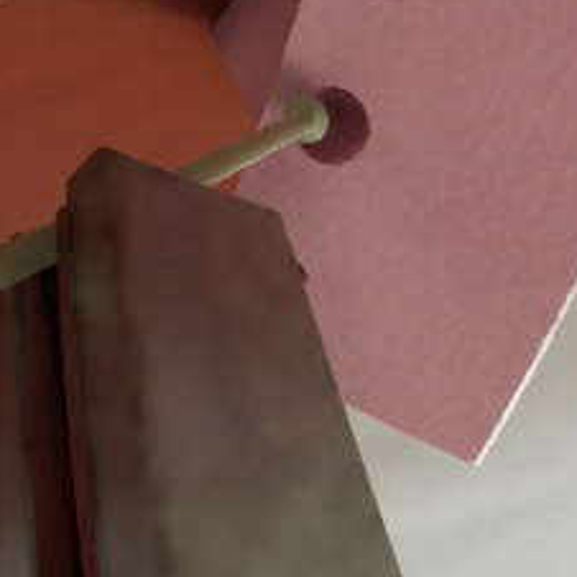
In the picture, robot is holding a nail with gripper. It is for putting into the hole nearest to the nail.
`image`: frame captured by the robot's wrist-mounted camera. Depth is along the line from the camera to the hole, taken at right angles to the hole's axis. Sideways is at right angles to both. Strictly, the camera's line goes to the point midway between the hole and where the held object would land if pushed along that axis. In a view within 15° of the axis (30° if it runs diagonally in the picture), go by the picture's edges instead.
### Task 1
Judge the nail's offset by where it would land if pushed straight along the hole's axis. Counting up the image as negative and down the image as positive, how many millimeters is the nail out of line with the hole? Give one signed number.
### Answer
-2.2 mm

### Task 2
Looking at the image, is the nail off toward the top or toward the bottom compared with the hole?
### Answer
It's off toward the top of the image.

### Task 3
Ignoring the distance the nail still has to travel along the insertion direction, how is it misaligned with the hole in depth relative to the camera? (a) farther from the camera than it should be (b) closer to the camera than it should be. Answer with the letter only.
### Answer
a
